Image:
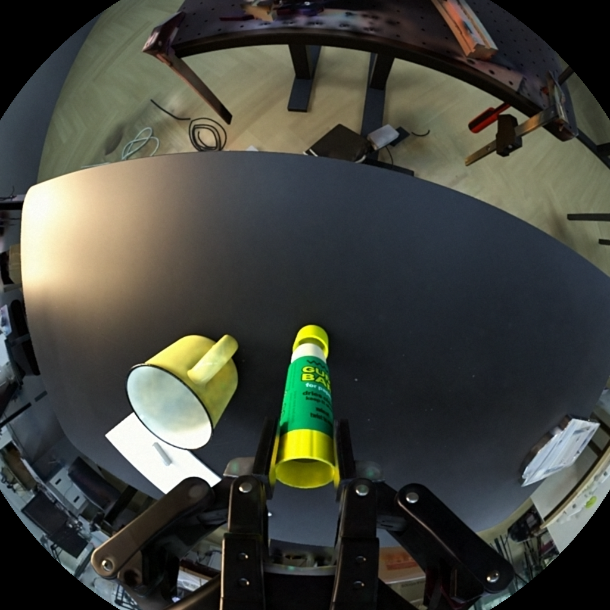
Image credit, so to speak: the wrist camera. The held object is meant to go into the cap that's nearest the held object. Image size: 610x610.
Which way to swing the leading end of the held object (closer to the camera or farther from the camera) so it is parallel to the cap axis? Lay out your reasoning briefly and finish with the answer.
If it were straight, the held object would be seen about 27° from end-on
It's seen about 31° from end-on
Its tail end leans 31 - 27 = 4° farther from the camera, so its leading end points closer to the camera
Answer: Farther
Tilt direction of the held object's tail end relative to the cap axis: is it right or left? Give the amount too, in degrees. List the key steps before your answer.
Leading end at (308, 356)
50 mm back along its center line: (307, 395)
If it were straight, that would be at (302, 390)
The difference has a component of 6.0 px right
At about 1.56 px/mm, that's 6.0 / 1.56 = 3.8 mm
Its tail end leans asin(3.8 / 50) = 4° that way, so its leading end points left
Answer: 4 degrees right
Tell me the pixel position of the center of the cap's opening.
(310, 351)
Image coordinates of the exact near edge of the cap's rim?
(312, 337)
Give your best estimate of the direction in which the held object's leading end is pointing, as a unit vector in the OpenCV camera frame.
[0.03, -0.32, 0.95]
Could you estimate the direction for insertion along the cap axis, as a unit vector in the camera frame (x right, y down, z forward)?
[0.10, -0.25, 0.96]
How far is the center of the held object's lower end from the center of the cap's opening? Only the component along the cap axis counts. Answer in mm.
12.5 mm
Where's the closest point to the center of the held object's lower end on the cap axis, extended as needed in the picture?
(309, 358)
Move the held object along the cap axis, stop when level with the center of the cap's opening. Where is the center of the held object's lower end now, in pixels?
(310, 350)
